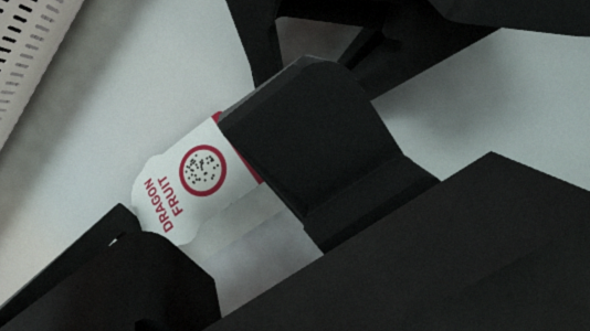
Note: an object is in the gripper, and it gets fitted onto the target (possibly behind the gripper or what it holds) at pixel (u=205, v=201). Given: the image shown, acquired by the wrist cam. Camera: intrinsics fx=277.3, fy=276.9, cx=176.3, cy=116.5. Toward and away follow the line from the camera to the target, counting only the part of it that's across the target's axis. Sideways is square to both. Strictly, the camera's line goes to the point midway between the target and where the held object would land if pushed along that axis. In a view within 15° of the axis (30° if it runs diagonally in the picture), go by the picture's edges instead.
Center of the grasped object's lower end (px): (188, 182)
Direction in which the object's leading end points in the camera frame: [0.50, 0.31, 0.81]
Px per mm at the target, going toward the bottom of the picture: 2.0
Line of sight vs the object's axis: 29°
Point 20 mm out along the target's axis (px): (190, 208)
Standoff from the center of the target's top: 20.2 mm
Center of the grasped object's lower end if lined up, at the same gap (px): (190, 208)
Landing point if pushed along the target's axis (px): (203, 178)
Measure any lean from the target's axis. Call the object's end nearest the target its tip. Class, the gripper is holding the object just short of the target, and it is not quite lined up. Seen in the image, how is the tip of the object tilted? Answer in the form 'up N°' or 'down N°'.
down 13°
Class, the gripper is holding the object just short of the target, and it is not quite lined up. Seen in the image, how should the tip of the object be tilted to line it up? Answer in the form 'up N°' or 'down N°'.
up 13°
